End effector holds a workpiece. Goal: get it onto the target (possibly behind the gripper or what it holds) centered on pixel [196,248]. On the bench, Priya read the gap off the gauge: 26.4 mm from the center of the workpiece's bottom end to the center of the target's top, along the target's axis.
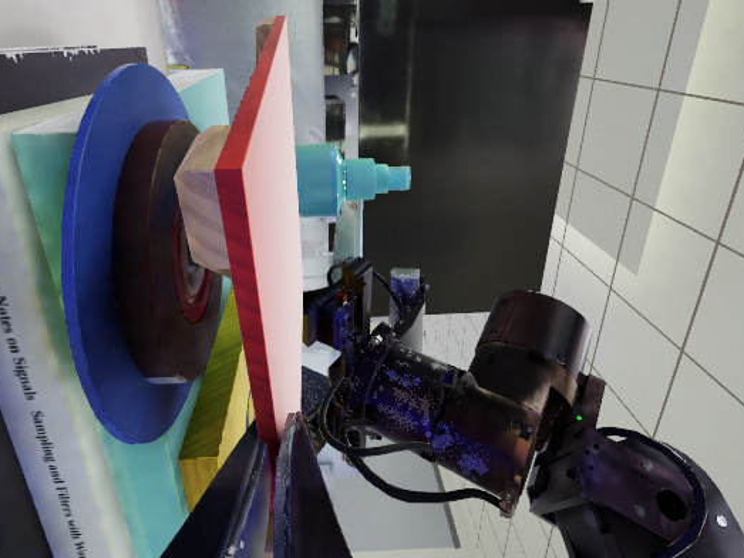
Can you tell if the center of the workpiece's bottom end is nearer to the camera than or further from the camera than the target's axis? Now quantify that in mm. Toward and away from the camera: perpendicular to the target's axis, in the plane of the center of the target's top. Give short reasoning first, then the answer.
Leading end at x=260, y=260, target at x=196, y=248
Gap along the axis ≈ 26.4 mm
Pushed straight on, it lands at x=179, y=262
Its miss has a component of 16.3 px nearer to the camera
Scale that way ≈ 0.83 px/mm
Offset = 16.3 / 0.83 = 19.6 mm
Answer: 19.6 mm nearer
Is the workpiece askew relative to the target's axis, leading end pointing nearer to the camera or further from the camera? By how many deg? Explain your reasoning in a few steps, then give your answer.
If it were straight, the workpiece would be seen about 82° from end-on
It's seen about 82° from end-on
Its tail end leans 82 - 82 = 0°
Answer: 0°
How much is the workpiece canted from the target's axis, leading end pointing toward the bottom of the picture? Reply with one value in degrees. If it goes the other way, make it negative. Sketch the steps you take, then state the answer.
Leading end at x=260, y=260
10 mm back along its center line: x=290, y=259
If it were straight, that would be at x=290, y=259
The difference has a component of 0.1 px toward the top of the picture
At about 3.04 px/mm, that's 0.1 / 3.04 = 0.0 mm
Its tail end leans asin(0.0 / 10) = 0° that way
Answer: 0
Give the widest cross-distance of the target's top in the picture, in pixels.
262
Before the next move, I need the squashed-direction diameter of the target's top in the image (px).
75
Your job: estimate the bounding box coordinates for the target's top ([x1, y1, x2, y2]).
[148, 121, 223, 382]
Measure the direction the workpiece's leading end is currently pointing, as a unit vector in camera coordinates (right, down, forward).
[-1.00, 0.03, -0.02]
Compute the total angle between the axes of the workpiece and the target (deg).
0
